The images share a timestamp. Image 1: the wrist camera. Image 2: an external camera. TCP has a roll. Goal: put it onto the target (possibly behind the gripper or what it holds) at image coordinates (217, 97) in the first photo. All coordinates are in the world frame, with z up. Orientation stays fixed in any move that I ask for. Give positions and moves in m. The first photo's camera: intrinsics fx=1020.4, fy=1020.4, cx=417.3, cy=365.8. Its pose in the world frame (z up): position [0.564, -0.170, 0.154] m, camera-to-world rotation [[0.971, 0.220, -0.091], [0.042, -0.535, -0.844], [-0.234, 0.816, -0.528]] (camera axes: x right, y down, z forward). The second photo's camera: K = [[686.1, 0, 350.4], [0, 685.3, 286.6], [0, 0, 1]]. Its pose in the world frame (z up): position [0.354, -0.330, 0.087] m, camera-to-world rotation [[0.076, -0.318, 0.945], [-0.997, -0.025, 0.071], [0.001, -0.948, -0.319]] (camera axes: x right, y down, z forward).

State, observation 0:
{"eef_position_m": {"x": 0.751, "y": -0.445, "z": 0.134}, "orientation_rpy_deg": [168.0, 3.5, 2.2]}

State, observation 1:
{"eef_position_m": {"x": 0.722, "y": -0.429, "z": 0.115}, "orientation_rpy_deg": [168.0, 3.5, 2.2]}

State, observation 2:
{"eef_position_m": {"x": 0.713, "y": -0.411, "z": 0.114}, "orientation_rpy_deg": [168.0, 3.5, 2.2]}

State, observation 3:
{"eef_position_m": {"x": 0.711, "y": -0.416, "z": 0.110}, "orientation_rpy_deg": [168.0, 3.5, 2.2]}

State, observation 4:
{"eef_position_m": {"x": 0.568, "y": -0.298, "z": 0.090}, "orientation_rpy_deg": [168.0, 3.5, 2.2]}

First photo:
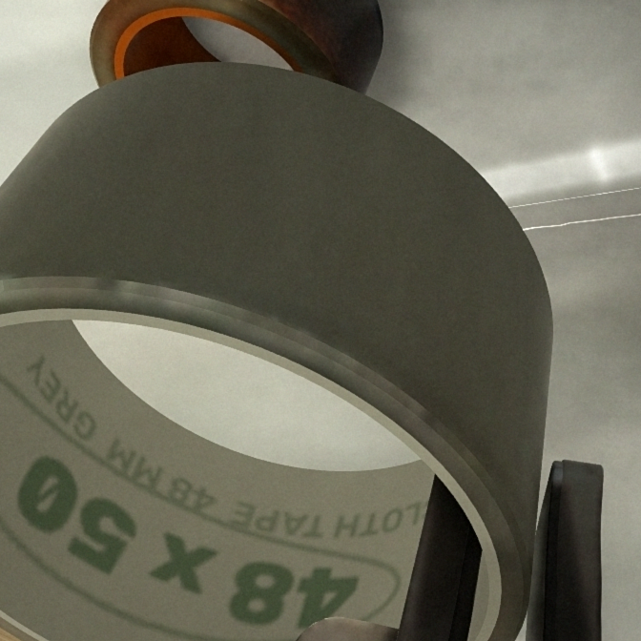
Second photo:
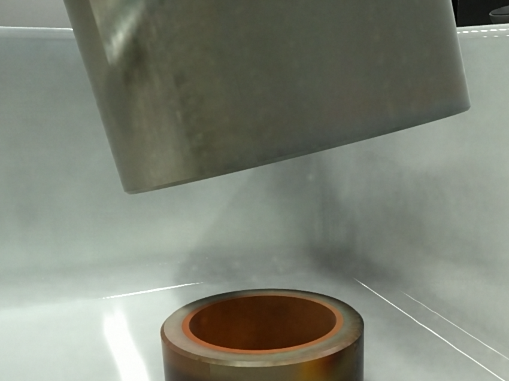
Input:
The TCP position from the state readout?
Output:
{"x": 0.568, "y": -0.298, "z": 0.090}
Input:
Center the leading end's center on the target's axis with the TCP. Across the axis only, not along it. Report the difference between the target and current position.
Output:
{"x": -0.023, "y": 0.007, "z": 0.000}
